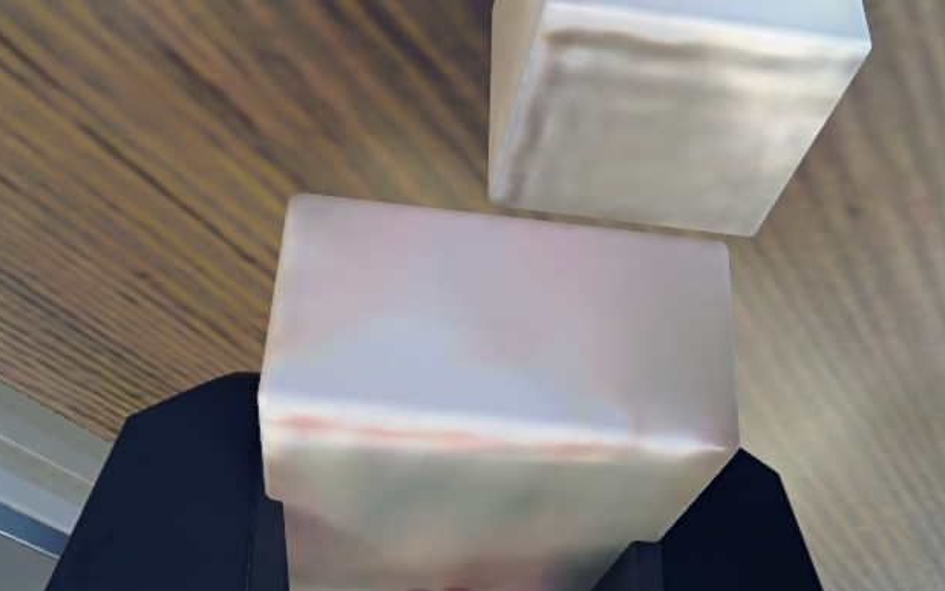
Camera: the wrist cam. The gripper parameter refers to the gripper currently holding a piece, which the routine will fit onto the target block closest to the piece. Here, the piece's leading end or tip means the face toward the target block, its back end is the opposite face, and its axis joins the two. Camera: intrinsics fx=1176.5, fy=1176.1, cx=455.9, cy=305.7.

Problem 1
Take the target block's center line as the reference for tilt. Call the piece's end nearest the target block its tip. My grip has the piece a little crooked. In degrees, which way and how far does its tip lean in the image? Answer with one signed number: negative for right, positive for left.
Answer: -2°

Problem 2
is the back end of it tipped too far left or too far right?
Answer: left

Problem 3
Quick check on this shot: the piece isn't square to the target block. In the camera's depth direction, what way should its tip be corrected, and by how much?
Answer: Away from the camera, 4°

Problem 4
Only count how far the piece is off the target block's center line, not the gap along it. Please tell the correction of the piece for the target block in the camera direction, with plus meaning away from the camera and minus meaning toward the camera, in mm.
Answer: -5.1 mm

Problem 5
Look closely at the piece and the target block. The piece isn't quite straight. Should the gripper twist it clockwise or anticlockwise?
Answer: clockwise

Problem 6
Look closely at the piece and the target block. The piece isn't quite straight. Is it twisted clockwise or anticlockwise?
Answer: anticlockwise

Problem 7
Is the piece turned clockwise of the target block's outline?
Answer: No.

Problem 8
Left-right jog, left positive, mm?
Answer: -18.5 mm

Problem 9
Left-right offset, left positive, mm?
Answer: 18.5 mm

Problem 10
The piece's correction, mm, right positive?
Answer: 18.5 mm
